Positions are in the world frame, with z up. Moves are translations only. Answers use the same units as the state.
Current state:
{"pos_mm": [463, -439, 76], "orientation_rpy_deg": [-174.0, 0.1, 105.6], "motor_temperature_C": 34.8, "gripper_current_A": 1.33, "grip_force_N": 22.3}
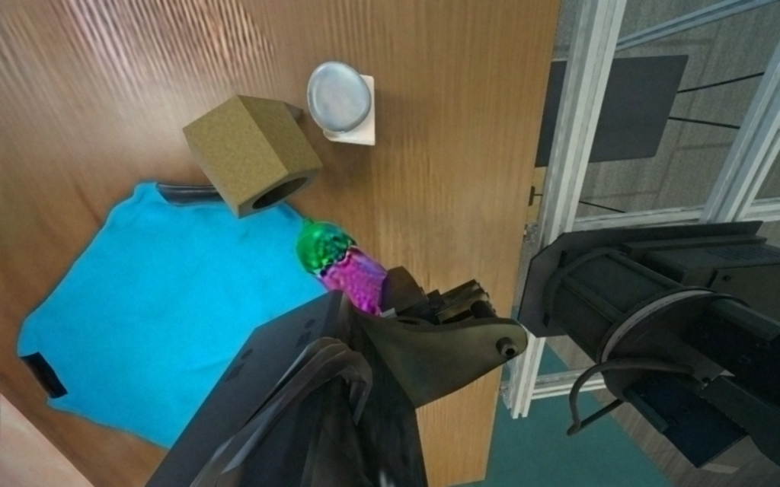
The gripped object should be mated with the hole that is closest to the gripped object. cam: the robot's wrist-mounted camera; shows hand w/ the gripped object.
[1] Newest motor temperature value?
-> 34.8 C
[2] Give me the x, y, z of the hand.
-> [463, -439, 76]
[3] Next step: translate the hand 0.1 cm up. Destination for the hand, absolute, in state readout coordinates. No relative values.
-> [463, -439, 77]
